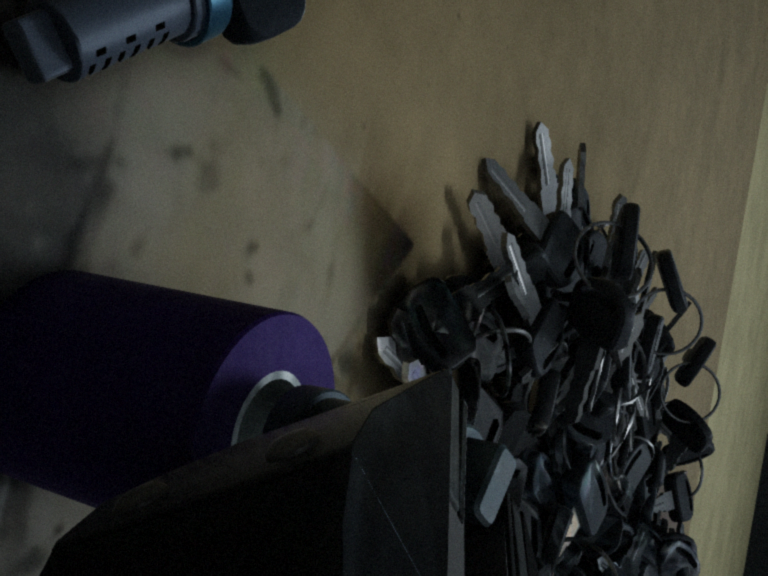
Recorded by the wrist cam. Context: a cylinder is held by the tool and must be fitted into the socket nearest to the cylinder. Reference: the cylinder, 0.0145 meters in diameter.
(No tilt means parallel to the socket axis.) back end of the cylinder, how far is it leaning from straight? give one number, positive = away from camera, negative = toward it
-11°
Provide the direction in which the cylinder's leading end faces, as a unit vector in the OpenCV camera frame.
[-0.79, -0.07, 0.61]
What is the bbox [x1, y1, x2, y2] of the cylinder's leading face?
[258, 384, 333, 493]
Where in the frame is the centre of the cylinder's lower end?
(297, 438)
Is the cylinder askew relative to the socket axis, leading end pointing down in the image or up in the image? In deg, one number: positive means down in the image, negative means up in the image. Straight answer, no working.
1
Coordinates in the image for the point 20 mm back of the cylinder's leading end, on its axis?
(419, 467)
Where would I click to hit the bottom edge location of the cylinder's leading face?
(283, 492)
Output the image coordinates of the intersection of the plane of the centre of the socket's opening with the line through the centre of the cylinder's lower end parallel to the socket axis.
(258, 427)
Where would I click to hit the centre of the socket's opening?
(270, 433)
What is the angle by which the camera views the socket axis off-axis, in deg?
57
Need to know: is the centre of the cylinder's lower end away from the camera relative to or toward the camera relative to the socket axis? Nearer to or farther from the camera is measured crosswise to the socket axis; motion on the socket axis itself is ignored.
toward
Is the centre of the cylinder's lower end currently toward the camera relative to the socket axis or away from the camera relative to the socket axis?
toward
